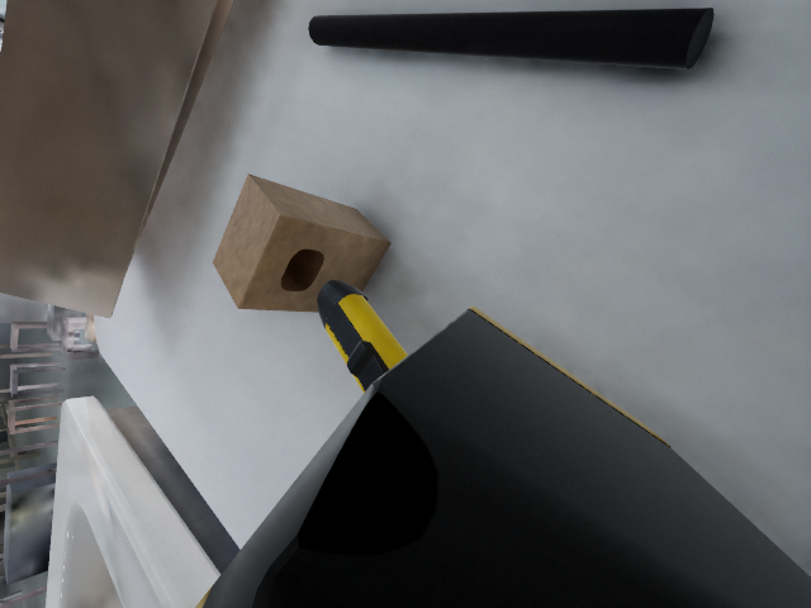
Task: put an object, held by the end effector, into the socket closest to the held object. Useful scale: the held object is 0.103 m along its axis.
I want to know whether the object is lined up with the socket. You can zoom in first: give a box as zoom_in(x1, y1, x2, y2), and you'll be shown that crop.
zoom_in(190, 180, 410, 400)
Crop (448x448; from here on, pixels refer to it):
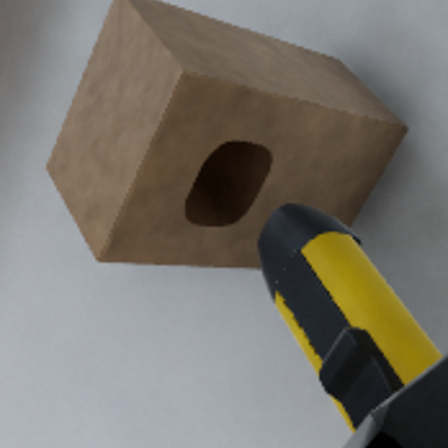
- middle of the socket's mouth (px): (228, 185)
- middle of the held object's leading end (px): (286, 226)
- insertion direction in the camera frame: [-0.57, -0.63, 0.52]
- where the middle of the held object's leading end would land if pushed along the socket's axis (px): (249, 179)
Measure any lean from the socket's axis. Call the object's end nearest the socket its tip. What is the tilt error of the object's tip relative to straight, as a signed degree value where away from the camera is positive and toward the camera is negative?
+2°
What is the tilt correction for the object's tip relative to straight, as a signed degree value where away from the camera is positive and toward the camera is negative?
-2°
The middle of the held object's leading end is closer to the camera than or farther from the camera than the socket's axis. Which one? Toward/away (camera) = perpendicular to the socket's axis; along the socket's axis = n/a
farther
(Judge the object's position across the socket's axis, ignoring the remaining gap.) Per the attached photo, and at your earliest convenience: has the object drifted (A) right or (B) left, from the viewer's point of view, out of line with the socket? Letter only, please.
A
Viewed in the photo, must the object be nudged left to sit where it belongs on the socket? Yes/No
Yes
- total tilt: 3°
